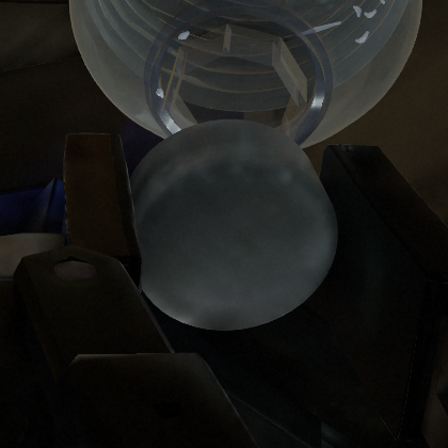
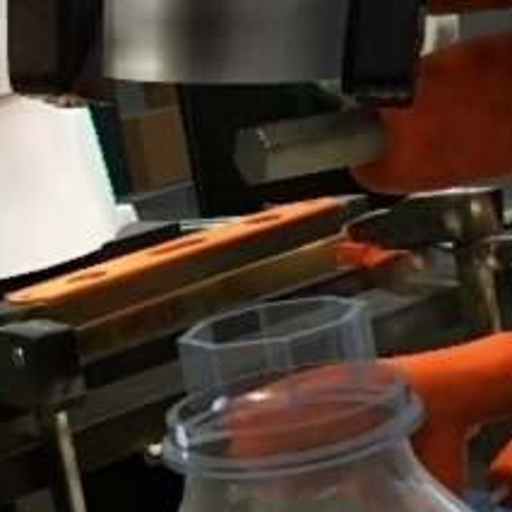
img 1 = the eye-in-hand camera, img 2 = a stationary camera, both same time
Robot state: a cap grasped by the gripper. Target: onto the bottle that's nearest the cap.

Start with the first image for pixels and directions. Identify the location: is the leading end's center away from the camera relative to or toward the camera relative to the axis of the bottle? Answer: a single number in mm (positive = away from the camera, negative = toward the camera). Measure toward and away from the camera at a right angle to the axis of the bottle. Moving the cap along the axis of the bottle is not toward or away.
-1
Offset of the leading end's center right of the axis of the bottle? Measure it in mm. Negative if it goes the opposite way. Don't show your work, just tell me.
0
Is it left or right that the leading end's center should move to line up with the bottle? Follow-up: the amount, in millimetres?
0 mm
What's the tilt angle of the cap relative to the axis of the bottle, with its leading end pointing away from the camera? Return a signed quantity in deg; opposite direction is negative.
0
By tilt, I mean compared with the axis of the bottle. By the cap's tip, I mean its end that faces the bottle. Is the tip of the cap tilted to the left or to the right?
The tip is tilted to the left.
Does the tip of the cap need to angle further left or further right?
Further right
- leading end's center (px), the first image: [219, 206]
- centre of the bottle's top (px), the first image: [232, 109]
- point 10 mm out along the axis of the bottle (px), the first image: [229, 142]
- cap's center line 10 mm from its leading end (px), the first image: [232, 250]
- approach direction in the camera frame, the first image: [0.21, -0.50, 0.84]
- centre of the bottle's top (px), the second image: [271, 321]
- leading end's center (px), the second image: [223, 74]
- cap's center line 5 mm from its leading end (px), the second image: [224, 27]
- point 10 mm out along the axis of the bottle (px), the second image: [255, 234]
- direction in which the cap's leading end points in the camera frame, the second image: [0.00, 0.95, 0.30]
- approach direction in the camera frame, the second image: [0.20, 0.95, 0.25]
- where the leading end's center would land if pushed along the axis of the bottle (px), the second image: [267, 320]
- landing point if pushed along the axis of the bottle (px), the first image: [229, 105]
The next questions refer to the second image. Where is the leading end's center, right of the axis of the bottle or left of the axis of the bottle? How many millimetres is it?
0 mm
